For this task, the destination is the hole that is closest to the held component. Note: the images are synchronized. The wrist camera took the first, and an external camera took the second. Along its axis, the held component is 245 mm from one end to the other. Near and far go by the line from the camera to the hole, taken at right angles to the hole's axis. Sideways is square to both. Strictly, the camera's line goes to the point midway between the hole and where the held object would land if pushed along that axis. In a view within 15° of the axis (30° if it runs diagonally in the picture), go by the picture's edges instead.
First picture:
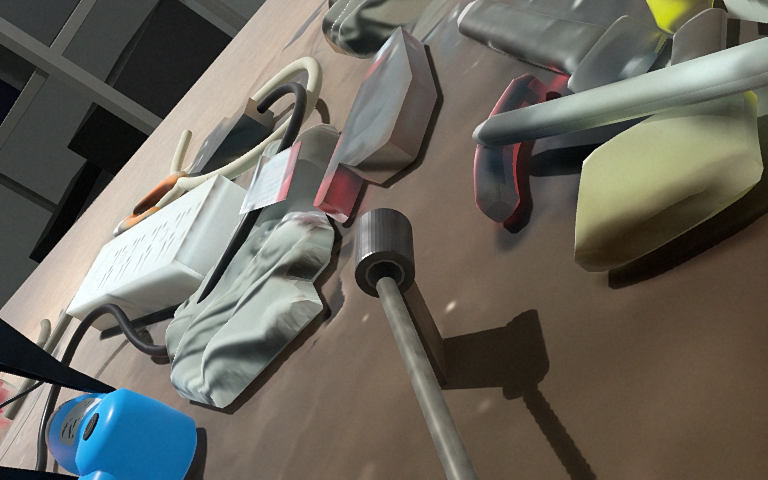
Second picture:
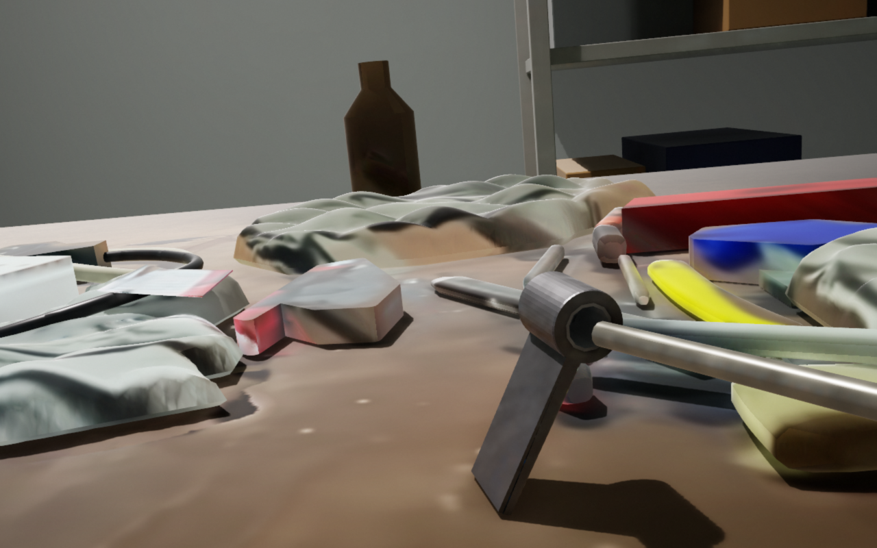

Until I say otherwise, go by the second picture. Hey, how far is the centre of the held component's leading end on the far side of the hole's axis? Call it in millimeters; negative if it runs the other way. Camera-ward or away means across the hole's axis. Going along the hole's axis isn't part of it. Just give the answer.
+0.3
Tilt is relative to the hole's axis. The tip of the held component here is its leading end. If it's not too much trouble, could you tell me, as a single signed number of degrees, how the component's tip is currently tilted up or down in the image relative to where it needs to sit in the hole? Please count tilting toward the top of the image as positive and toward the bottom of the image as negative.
-12°
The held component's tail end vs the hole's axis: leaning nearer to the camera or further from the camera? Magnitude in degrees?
further, 12°
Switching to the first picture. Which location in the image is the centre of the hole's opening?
[384, 275]
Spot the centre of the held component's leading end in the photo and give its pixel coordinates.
[386, 286]
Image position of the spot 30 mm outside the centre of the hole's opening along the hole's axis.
[387, 354]
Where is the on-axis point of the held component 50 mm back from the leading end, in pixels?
[425, 384]
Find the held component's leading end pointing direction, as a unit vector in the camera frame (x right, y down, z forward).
[-0.16, -0.36, 0.92]
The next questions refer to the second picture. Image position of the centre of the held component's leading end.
[601, 333]
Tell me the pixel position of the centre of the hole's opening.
[589, 327]
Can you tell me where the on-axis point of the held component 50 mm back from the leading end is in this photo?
[849, 395]
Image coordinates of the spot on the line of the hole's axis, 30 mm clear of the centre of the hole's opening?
[670, 375]
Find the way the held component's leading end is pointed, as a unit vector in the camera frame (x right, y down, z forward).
[-0.52, -0.11, 0.85]
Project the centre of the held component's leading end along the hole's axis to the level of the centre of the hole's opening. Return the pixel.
[590, 327]
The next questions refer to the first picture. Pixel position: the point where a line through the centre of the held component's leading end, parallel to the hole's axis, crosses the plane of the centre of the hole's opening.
[385, 274]
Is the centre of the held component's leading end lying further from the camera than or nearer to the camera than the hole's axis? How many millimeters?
nearer, 0.2 mm
